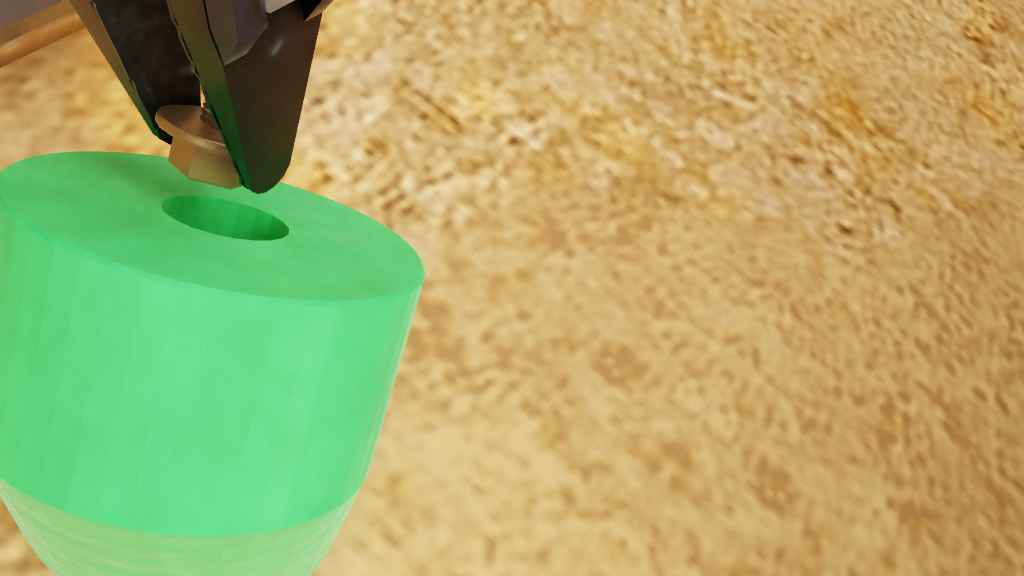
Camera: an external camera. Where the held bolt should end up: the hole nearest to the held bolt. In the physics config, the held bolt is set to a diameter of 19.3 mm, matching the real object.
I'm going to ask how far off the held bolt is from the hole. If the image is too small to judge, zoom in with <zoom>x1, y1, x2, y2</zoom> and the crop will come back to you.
<zoom>10, 10, 370, 370</zoom>
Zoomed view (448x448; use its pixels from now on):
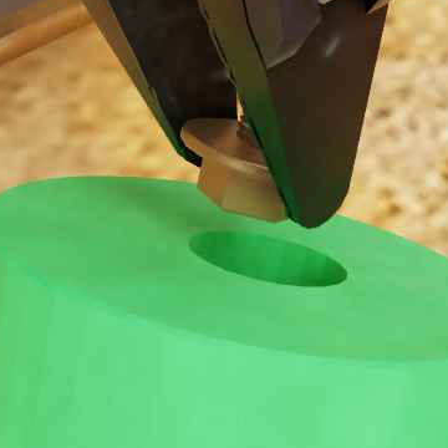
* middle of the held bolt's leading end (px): (250, 204)
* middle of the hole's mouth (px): (269, 258)
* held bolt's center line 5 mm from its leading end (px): (259, 167)
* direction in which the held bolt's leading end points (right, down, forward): [-0.33, 0.89, 0.32]
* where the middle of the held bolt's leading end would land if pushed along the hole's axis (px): (238, 262)

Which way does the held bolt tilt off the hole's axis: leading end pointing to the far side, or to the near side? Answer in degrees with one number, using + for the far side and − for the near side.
+3

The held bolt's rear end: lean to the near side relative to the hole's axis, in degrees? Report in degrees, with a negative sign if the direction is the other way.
+3

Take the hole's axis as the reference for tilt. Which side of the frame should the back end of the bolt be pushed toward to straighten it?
Left

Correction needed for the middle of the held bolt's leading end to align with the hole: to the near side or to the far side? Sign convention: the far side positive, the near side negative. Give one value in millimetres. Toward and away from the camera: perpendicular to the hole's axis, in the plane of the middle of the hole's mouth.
+4.8

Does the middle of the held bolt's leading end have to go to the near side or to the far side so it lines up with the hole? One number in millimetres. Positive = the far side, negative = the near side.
+4.8

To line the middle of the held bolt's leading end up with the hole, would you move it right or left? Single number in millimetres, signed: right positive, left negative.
+3.8

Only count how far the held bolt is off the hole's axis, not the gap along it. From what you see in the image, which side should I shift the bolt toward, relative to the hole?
The right
